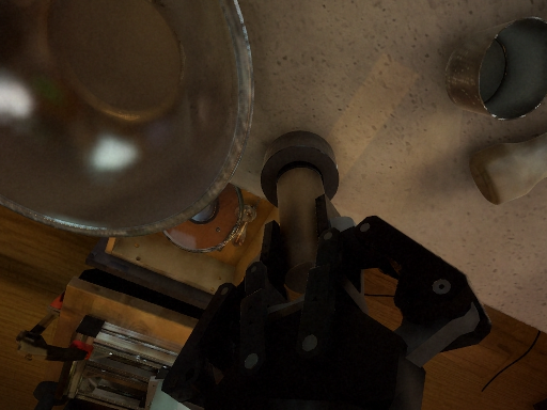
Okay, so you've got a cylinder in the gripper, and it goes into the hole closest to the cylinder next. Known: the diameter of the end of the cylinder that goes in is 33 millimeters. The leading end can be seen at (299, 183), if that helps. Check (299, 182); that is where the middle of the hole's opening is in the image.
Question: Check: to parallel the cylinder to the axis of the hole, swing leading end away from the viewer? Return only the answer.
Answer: Yes
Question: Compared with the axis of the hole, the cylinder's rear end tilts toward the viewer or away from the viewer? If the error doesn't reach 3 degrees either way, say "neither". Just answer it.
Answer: Away
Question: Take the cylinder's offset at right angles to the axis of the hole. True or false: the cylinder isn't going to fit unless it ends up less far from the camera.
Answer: False
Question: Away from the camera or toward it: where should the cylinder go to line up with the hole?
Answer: Away from it
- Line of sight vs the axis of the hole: 30 degrees
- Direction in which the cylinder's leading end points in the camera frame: [-0.05, -0.69, 0.72]
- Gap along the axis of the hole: 5 mm
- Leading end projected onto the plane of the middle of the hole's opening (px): (299, 180)
